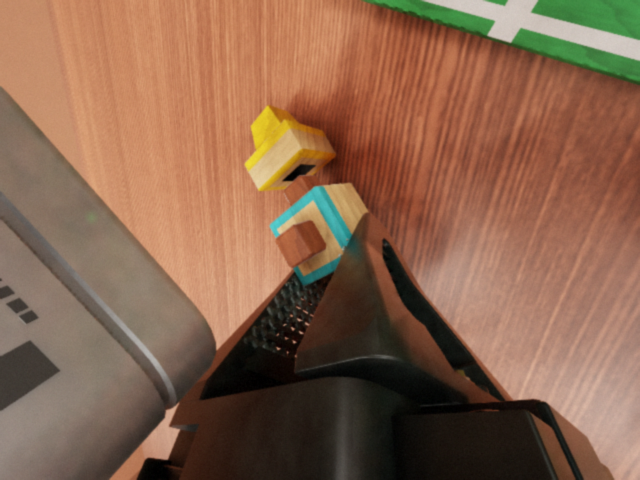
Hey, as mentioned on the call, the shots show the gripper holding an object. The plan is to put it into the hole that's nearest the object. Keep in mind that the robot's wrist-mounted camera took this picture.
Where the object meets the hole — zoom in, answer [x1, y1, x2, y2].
[220, 110, 380, 270]
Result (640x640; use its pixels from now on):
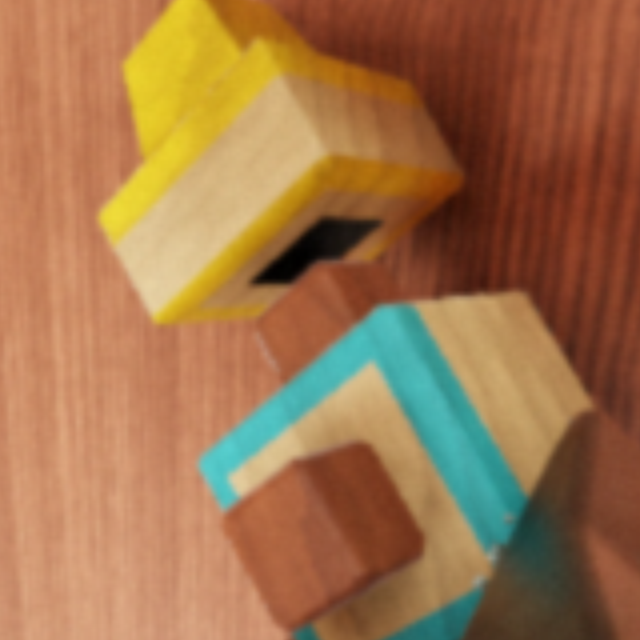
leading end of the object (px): (314, 288)
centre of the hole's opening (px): (317, 253)
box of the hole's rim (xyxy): [244, 216, 387, 286]
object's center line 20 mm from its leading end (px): (400, 436)
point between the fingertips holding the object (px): (507, 514)
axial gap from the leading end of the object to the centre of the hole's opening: 5.9 mm
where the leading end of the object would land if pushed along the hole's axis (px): (290, 244)
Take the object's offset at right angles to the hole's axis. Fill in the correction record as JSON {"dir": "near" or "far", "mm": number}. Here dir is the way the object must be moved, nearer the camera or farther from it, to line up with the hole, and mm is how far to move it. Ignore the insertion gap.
{"dir": "far", "mm": 7.1}
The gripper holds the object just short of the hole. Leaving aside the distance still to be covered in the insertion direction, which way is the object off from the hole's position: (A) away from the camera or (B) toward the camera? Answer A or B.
B
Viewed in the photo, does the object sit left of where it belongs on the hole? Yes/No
Yes
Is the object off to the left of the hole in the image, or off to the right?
It's off to the left.
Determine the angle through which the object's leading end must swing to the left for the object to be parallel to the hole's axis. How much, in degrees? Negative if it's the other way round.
-1.3
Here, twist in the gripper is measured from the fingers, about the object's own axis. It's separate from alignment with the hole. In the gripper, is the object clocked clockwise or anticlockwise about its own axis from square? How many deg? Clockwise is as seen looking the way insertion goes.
1.3° anticlockwise
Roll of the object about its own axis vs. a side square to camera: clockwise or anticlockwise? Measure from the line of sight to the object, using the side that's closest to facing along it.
anticlockwise
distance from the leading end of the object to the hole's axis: 7.5 mm
